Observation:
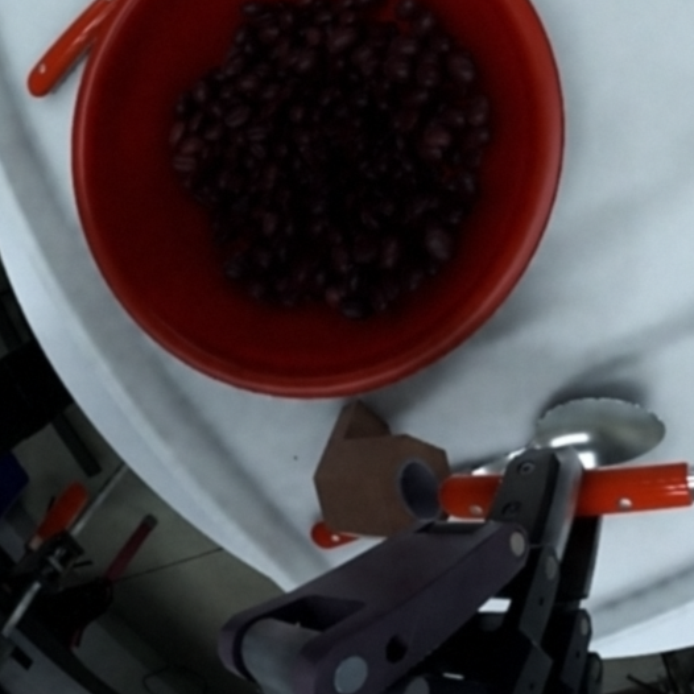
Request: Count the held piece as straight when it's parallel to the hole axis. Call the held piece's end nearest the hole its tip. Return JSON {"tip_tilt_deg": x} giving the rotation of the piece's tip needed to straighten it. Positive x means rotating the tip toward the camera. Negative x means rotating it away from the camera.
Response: {"tip_tilt_deg": -4.3}

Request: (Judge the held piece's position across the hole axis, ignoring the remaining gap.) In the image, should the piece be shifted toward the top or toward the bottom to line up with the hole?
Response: Toward the top

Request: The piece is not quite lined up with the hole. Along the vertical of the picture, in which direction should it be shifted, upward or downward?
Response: Upward

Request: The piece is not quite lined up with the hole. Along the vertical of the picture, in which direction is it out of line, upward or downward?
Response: Downward

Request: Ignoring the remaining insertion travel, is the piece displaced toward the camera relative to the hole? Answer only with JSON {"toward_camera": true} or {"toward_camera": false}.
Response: {"toward_camera": false}

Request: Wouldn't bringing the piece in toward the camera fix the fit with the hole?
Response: Yes

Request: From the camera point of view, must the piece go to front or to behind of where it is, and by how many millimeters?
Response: To front, 8.6 mm
